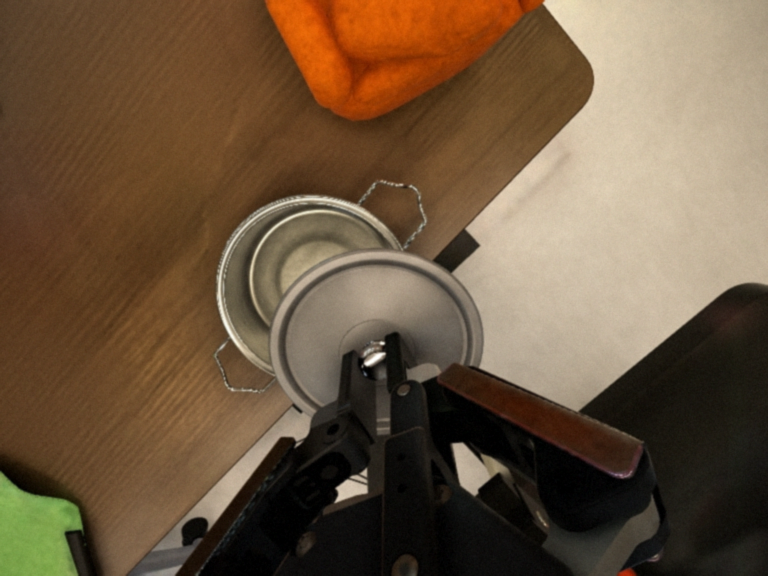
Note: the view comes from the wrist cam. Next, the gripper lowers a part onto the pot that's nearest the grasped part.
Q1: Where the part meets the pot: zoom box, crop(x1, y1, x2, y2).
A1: crop(130, 50, 590, 510)
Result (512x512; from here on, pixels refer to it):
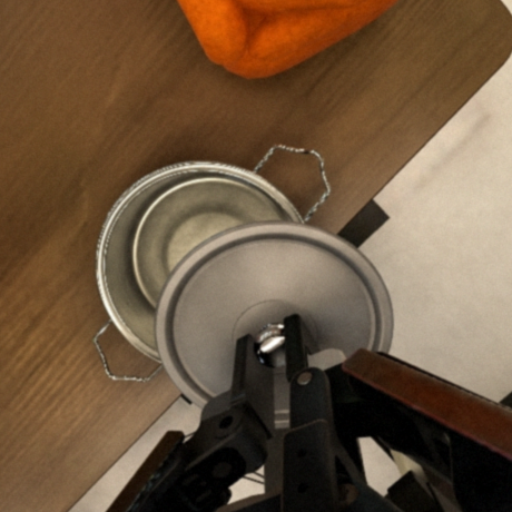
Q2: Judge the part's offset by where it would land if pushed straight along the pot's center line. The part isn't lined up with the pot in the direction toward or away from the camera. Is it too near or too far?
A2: Too far
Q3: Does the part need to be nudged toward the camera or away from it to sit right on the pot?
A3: Toward it
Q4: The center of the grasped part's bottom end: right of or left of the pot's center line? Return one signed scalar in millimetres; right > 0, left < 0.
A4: 31.2
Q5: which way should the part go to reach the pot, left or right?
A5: left
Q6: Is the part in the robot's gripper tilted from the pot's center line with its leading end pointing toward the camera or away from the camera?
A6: toward
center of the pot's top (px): (207, 273)
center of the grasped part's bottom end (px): (273, 327)
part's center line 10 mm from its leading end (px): (273, 340)
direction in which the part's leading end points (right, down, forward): [-0.04, -0.39, 0.92]
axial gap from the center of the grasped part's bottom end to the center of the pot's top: 21.8 mm
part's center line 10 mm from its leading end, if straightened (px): (273, 336)
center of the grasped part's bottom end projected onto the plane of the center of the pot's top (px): (271, 309)
